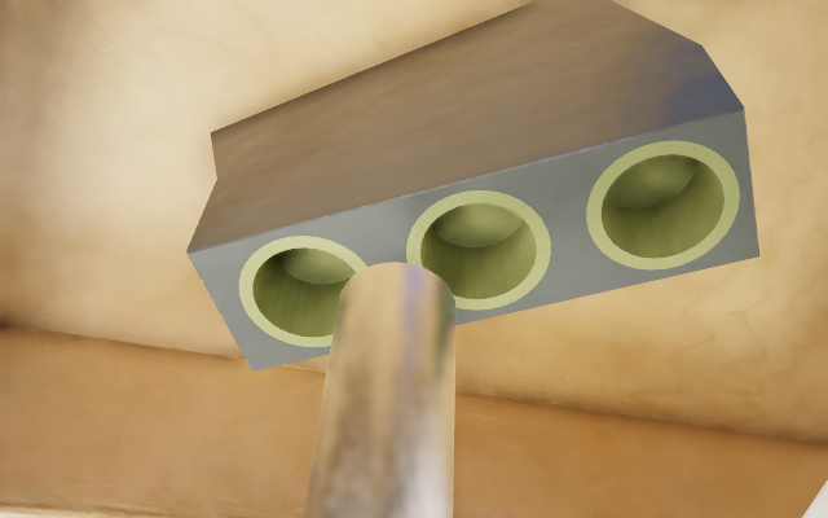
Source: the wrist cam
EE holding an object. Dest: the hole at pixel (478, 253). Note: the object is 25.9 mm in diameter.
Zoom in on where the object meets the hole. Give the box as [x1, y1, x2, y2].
[130, 38, 610, 518]
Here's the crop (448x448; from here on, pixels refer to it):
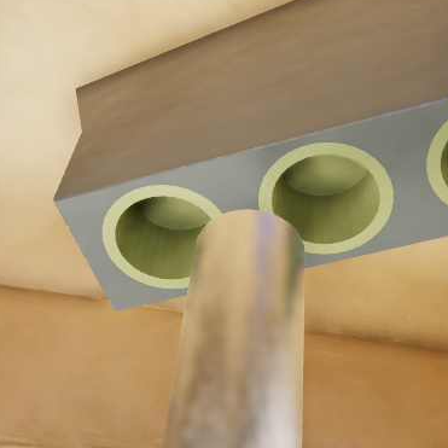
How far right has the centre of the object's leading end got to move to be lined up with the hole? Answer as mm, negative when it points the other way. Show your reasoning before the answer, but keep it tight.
Leading end at [250, 246], hole at [325, 200]
Gap along the axis ≈ 30.7 mm
Pushed straight in, it lands at [254, 176]
Its miss has a component of 70.7 px left
Scale that way ≈ 3.69 px/mm
Offset = 70.7 / 3.69 = 19.2 mm
=> 19.2
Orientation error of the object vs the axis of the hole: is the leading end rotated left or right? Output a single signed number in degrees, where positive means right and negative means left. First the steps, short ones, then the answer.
Leading end at [250, 246]
50 mm back along its center line: [234, 428]
If it were straight, that would be at [240, 410]
The difference has a component of 6.9 px left
At about 5.3 px/mm, that's 6.9 / 5.3 = 1.3 mm
Its tail end leans asin(1.3 / 50) = 1° that way, so its leading end points right
=> 1
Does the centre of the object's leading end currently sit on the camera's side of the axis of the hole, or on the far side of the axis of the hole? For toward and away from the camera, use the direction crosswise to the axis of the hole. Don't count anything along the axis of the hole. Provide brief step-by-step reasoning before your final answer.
Leading end at [250, 246], hole at [325, 200]
Gap along the axis ≈ 30.7 mm
Pushed straight in, it lands at [254, 176]
Its miss has a component of 24.4 px towards the camera
Scale that way ≈ 3.08 px/mm
Offset = 24.4 / 3.08 = 7.9 mm
=> camera's side
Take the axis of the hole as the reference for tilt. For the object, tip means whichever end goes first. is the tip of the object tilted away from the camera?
no
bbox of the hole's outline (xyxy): [271, 154, 379, 243]
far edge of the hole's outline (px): [324, 244]
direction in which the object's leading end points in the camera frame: [0.05, -0.66, 0.75]
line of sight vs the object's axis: 44°
